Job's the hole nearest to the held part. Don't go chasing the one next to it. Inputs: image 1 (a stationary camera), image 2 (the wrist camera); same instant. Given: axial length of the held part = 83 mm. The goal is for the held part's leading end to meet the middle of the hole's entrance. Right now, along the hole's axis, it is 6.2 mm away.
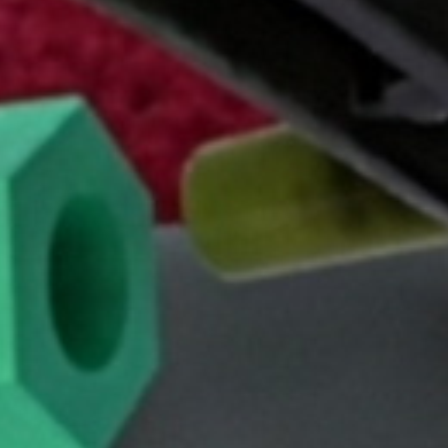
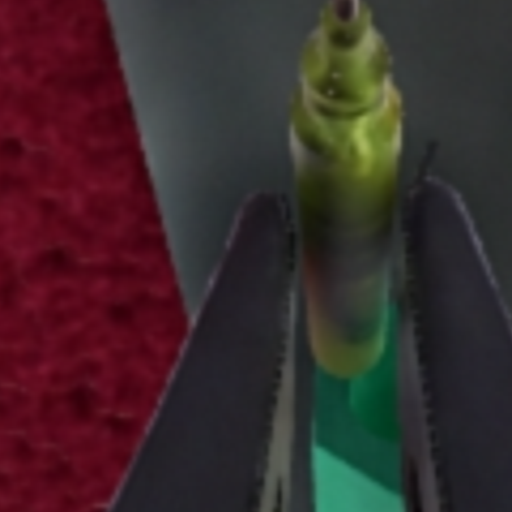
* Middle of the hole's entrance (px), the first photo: (89, 281)
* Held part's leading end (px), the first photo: (218, 213)
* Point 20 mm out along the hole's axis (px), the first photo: (440, 264)
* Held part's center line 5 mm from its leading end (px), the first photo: (292, 196)
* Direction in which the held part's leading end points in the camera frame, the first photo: [-0.80, 0.11, 0.58]
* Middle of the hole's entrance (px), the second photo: (398, 392)
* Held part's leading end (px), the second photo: (347, 338)
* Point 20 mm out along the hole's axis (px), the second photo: (400, 270)
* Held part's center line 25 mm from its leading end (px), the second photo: (346, 234)
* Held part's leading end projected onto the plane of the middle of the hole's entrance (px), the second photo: (348, 373)
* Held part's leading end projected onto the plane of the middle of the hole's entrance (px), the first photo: (121, 220)

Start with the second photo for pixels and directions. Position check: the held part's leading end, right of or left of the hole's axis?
Left

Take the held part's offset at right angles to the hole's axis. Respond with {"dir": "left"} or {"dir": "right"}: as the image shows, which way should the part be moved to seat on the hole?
{"dir": "right"}

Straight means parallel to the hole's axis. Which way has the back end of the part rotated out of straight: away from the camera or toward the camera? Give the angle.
Toward the camera, 14°

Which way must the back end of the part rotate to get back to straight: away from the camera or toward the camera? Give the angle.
Away from the camera, 14°

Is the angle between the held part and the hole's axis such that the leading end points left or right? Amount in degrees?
Left, 1°

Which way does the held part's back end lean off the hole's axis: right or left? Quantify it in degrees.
Right, 1°

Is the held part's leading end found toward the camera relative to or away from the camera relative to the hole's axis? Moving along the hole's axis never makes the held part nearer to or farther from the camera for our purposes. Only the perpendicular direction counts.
Away
